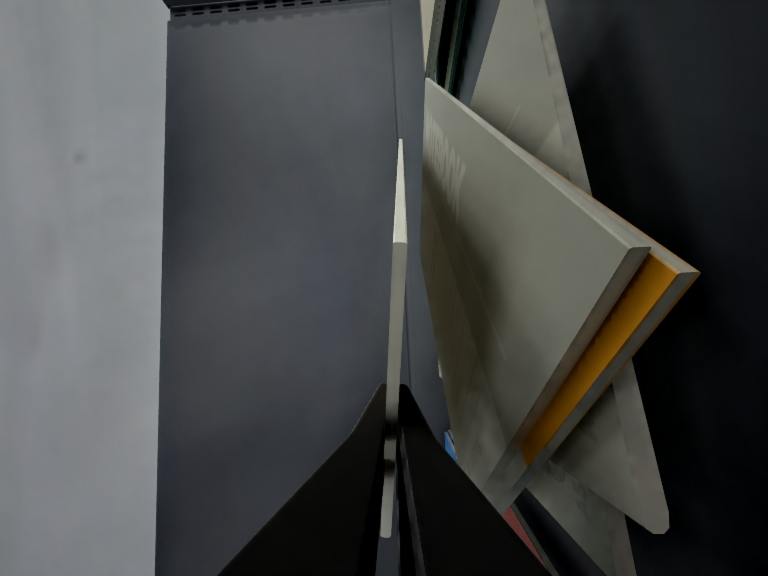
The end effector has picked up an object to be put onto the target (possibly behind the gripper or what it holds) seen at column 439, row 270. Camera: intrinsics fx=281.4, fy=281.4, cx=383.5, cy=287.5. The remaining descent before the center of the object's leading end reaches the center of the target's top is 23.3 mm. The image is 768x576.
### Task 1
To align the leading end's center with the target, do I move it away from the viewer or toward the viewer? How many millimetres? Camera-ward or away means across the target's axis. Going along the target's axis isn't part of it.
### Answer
Can't tell exactly from this view: somewhere between 18.0 mm toward and 3.0 mm toward. A closer look or another angle would help.
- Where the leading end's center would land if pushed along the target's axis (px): [437, 281]
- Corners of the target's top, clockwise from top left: [422, 117], [555, 360], [465, 516], [419, 255]

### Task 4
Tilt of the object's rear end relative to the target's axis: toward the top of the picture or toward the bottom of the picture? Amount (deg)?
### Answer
Up, 5°

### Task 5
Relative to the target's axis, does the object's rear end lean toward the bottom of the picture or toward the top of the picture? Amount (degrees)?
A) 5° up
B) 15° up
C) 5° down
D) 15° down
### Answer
A

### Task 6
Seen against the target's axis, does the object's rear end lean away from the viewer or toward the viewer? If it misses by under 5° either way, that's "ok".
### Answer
ok
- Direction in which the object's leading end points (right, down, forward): [1.00, 0.03, -0.04]
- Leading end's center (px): [398, 283]

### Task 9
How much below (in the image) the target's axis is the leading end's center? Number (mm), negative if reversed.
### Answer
+6.3

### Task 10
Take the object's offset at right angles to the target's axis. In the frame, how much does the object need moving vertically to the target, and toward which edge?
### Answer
6.3 mm, toward the top edge

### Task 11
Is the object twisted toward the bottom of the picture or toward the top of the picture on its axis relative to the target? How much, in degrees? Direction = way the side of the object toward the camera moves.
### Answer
Up, 9°
